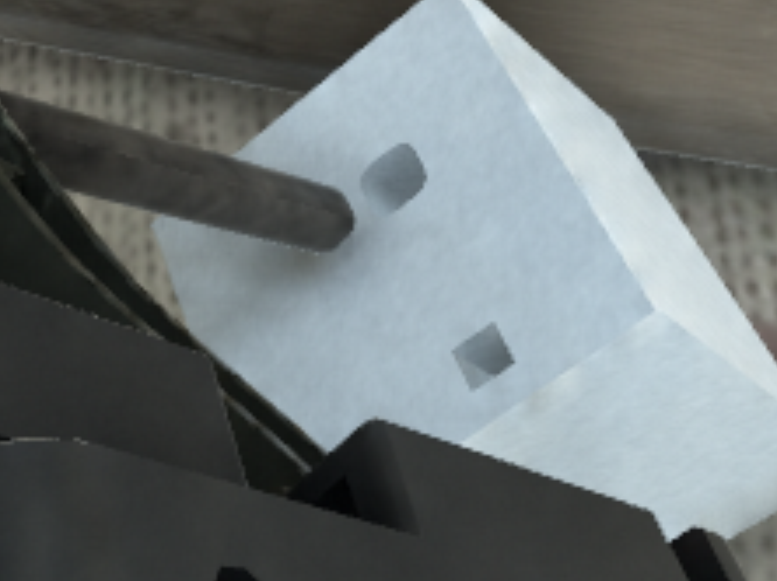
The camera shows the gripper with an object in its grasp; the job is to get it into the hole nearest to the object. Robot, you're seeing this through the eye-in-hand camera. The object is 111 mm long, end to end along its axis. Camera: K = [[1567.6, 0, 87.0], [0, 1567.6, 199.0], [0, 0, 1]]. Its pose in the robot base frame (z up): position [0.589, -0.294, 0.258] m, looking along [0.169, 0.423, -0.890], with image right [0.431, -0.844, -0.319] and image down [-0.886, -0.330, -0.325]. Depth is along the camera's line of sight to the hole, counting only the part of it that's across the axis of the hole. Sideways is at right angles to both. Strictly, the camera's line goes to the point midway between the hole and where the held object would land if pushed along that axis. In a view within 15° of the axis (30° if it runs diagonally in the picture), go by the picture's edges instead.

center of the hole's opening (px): (392, 179)
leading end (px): (334, 222)
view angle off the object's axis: 43.0°
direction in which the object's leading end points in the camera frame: [0.76, 0.19, 0.62]
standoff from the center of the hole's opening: 3.3 mm
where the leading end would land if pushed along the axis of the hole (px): (350, 233)
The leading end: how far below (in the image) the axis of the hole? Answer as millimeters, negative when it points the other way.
+8.3
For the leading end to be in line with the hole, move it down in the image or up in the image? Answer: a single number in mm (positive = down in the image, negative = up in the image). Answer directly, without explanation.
-8.3
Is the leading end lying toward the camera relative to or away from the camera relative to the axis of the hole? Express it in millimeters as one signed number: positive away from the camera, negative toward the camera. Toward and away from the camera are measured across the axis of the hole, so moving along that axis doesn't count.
+0.7
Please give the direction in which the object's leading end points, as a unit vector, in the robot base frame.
[0.27, -0.45, -0.85]
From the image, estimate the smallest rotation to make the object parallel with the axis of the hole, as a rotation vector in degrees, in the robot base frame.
[2, 11, -5]
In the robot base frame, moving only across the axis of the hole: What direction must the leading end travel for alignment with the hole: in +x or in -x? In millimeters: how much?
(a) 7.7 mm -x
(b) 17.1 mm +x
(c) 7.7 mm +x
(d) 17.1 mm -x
c
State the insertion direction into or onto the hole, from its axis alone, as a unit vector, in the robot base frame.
[0.06, -0.43, -0.90]
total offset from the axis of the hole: 8.3 mm
